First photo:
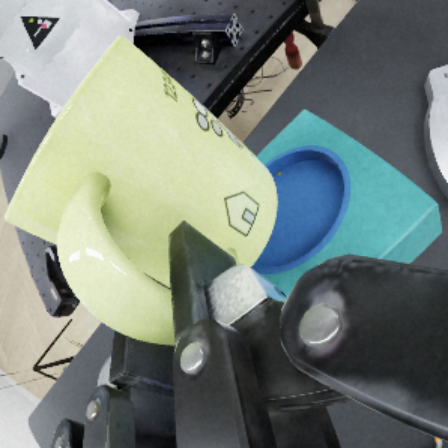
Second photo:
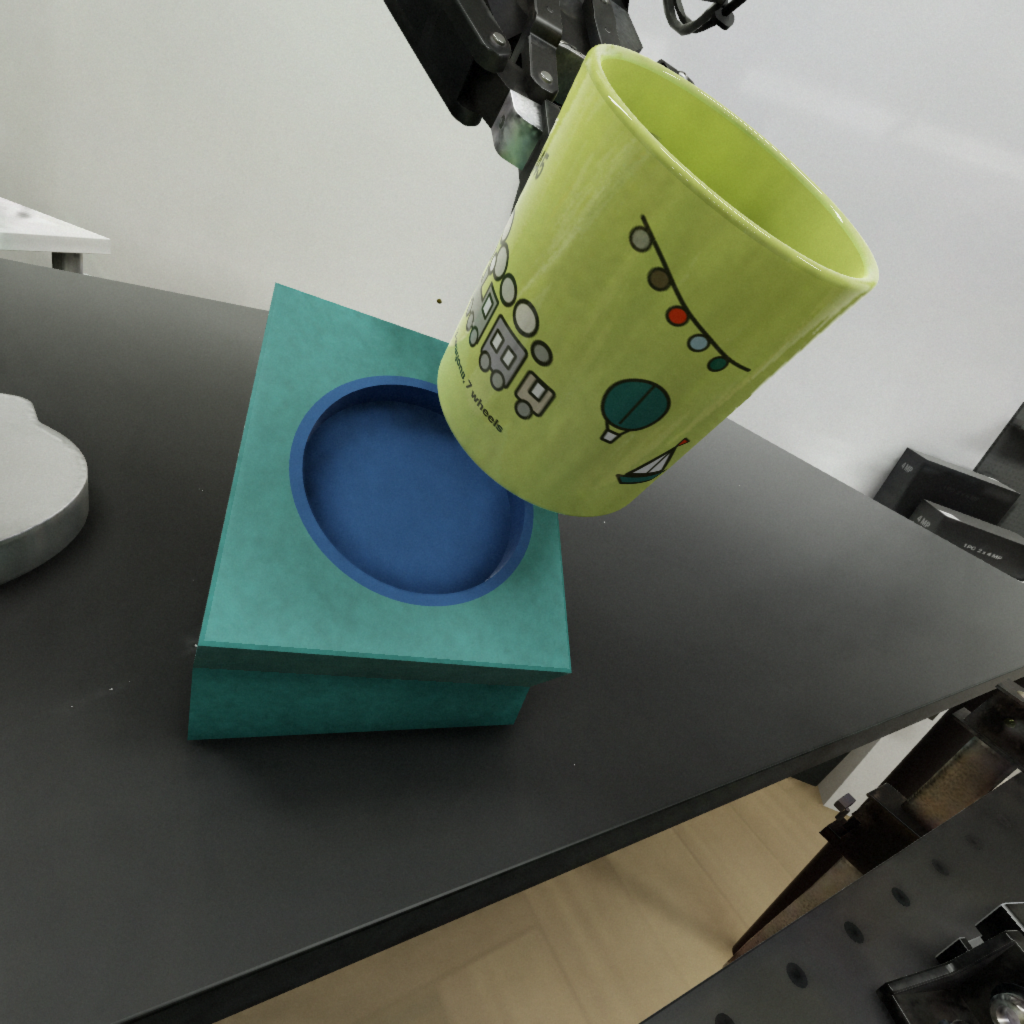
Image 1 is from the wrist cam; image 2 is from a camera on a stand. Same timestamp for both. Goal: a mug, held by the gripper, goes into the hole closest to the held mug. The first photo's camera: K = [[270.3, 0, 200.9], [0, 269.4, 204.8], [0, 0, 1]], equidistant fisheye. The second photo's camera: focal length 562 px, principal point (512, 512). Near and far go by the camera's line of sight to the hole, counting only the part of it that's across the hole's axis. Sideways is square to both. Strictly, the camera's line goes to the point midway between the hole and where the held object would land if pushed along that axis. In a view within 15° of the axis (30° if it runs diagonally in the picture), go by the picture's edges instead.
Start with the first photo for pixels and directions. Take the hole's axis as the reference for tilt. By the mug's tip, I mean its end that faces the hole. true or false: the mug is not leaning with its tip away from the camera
false
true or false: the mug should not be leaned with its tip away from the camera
true
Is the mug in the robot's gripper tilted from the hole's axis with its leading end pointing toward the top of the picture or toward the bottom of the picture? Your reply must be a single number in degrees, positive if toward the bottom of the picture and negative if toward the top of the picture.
0
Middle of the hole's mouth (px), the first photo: (282, 203)
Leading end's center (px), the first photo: (212, 222)
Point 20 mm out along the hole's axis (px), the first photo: (263, 186)
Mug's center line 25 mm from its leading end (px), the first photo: (179, 201)
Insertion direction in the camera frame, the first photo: [0.72, 0.50, 0.48]
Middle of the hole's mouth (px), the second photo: (424, 482)
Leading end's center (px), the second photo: (545, 419)
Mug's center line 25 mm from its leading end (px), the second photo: (583, 370)
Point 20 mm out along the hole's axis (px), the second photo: (445, 455)
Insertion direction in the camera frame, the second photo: [-0.48, 0.41, 0.77]
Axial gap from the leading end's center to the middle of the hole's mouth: 37 mm
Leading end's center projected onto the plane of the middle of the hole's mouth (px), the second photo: (497, 468)
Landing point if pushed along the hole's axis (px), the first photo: (253, 249)
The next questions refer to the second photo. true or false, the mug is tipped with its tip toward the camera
true
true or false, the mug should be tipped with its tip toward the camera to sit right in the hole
false
